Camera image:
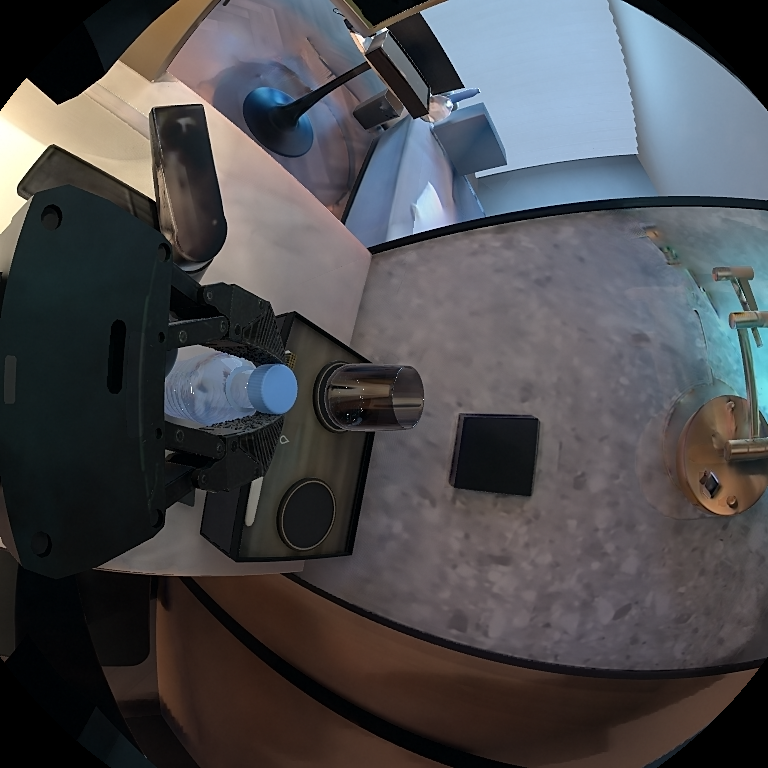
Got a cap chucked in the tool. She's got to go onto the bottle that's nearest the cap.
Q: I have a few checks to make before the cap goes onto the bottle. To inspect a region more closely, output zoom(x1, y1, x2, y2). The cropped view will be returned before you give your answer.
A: zoom(220, 350, 320, 450)
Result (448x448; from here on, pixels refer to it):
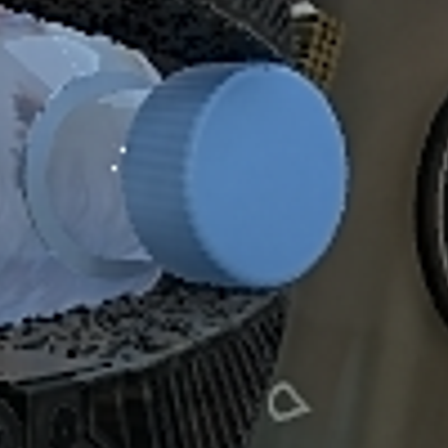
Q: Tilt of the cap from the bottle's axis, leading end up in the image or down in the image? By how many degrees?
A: 1° up
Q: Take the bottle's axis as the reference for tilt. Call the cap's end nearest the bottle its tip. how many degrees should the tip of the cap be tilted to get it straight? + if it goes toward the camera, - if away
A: -6°
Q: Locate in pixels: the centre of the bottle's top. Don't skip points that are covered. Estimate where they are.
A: (150, 174)
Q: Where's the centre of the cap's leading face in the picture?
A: (206, 174)
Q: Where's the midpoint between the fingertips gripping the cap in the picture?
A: (254, 175)
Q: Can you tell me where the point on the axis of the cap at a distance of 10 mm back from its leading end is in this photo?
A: (253, 175)
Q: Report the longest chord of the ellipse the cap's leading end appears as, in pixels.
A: 218
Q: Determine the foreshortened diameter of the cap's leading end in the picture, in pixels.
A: 163
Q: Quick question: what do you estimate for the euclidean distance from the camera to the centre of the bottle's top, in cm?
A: 21.9 cm
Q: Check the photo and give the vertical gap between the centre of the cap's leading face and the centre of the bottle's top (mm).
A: 15.2
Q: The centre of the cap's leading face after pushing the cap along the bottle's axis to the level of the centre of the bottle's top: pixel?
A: (149, 174)
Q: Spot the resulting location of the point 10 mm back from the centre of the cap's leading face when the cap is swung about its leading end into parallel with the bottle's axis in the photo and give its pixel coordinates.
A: (248, 173)
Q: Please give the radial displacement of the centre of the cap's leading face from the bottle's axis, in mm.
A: 0.3
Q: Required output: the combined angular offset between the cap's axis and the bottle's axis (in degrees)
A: 6
